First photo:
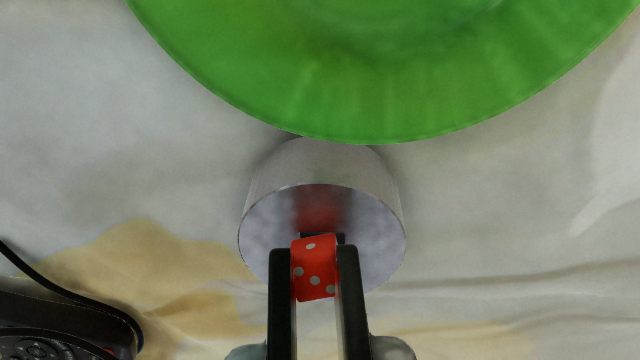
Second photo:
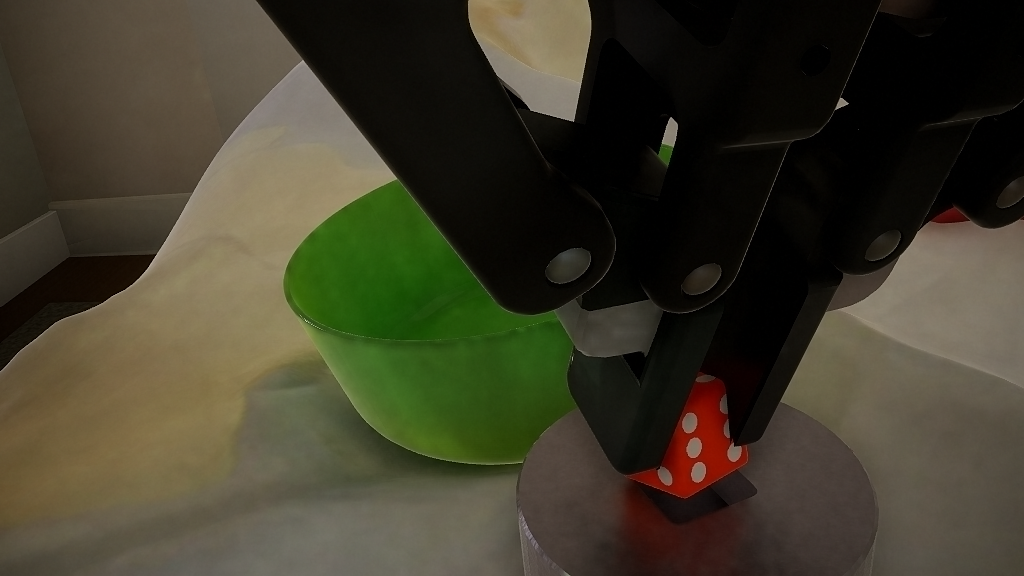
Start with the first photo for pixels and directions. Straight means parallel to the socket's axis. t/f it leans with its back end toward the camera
true
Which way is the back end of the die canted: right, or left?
It's canted left.
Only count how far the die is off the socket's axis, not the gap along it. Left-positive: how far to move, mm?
-1.0 mm
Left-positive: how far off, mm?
1.0 mm
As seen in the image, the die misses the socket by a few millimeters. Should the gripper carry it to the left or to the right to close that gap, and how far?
To the right, 1.0 mm
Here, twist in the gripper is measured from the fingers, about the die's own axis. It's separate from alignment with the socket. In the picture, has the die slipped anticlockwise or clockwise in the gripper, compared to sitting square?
anticlockwise
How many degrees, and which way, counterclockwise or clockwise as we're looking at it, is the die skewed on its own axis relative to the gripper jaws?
13 degrees counterclockwise
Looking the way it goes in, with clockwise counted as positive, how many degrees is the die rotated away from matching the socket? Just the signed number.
-14
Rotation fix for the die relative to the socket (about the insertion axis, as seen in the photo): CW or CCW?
CW
